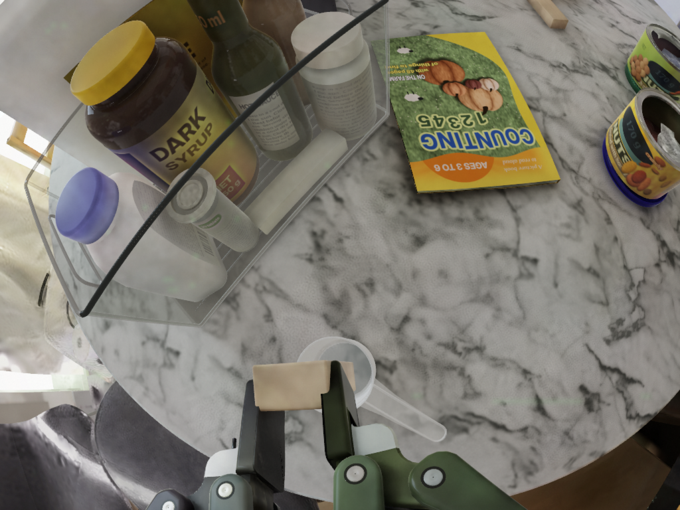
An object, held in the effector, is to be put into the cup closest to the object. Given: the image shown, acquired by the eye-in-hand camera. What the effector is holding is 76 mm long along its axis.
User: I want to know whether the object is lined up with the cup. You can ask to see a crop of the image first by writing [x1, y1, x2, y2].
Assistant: [280, 320, 430, 470]
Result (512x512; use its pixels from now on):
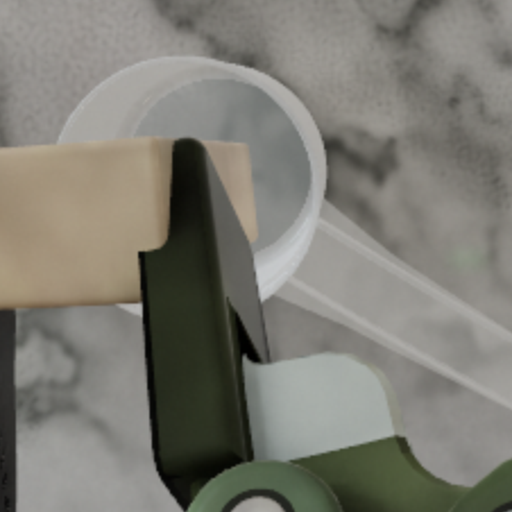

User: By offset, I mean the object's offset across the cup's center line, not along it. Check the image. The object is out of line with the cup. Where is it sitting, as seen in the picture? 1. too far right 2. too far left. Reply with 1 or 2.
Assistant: 1

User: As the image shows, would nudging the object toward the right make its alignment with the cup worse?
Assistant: Yes

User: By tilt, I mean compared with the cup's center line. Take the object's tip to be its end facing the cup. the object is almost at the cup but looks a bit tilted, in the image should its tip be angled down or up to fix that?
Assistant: its tip should be angled up.

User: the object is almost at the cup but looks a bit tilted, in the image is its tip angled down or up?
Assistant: its tip is angled down.
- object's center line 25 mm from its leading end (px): (142,206)
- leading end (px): (174,199)
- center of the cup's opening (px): (182,191)
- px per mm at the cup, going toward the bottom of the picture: 5.7
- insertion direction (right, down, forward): [0.15, 0.25, 0.96]
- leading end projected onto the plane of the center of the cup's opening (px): (192,188)
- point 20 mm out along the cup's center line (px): (160,204)
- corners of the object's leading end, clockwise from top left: (92,157), (248,142), (259,240), (100,253)
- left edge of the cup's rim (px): (54,187)

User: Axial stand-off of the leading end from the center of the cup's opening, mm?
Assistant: Unclear when looking along the axis: probably 14 to 35 mm. A side view would help.
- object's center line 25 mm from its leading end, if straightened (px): (142,218)

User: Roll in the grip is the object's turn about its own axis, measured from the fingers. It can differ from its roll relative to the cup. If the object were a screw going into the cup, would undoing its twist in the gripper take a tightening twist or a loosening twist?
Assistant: It would take a loosening twist of 8 degrees.

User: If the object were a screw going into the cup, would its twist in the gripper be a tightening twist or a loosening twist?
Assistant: It would be a tightening twist of 8 degrees.

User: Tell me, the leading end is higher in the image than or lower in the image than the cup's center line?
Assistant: higher
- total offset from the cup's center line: 1.9 mm
